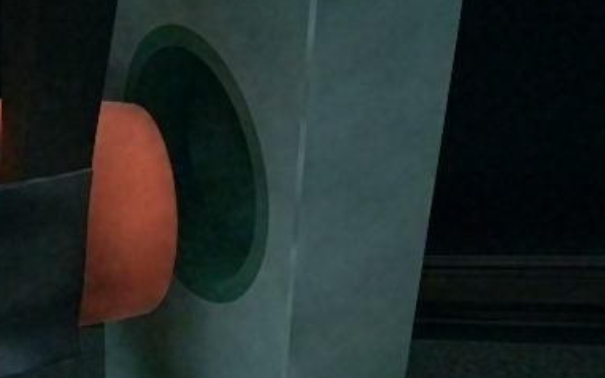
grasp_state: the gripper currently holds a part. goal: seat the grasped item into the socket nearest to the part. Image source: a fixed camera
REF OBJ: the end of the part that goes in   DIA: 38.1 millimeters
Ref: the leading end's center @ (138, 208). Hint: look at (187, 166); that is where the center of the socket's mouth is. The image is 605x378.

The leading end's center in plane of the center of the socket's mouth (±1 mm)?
no
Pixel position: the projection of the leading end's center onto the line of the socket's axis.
(145, 176)
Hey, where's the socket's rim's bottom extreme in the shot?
(216, 284)
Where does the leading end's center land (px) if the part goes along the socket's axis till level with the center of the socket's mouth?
(179, 198)
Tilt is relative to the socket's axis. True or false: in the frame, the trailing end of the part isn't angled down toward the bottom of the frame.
True
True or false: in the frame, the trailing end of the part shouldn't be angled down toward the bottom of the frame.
False
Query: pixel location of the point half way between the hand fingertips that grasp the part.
(18, 327)
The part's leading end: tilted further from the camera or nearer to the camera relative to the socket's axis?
nearer
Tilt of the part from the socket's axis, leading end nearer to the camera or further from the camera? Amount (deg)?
4° nearer
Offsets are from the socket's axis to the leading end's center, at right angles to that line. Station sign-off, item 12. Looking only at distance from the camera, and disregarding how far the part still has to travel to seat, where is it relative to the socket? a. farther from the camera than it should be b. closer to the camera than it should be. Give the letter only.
a
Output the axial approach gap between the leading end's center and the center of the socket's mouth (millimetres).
8
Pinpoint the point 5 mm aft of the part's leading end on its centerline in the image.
(110, 210)
